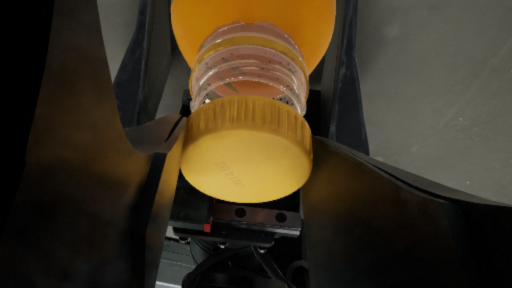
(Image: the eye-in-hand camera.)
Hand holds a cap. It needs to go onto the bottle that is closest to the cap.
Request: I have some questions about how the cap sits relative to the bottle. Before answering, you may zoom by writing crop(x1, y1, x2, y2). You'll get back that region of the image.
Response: crop(130, 10, 350, 230)
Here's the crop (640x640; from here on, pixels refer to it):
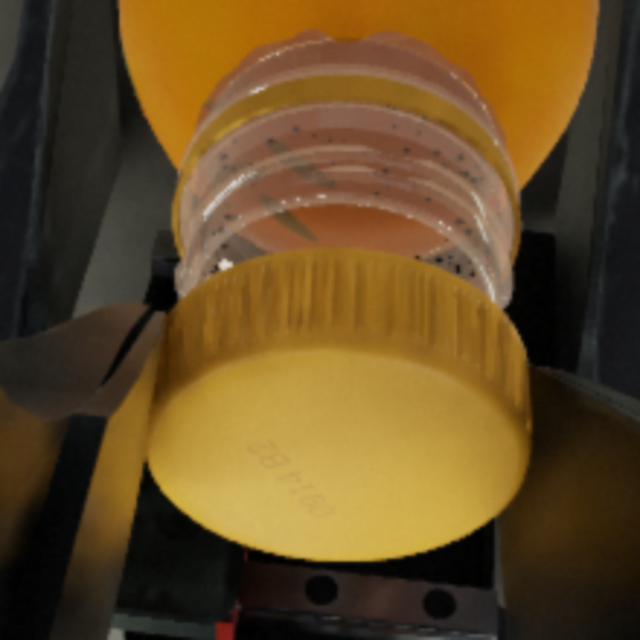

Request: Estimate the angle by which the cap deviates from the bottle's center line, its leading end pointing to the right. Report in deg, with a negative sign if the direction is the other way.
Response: 0

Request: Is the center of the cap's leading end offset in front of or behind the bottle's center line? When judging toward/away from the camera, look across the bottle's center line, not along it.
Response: Behind

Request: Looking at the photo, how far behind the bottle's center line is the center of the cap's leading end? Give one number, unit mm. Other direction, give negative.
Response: 5.2

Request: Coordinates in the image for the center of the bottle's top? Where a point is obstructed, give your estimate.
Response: [342, 314]

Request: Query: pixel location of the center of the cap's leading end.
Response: [340, 377]

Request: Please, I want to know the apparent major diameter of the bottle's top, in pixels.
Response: 323

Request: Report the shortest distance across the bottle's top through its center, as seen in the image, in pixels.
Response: 217

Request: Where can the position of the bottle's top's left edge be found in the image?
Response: [180, 305]

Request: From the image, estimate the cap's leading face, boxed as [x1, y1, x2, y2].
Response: [153, 246, 527, 481]

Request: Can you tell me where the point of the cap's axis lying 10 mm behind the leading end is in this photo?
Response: [337, 453]

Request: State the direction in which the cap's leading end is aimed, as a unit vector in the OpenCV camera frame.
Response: [0.02, -0.79, 0.62]

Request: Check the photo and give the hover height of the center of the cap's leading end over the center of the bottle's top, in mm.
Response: 4.6

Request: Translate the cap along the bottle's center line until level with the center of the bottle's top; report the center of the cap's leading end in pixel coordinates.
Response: [342, 345]
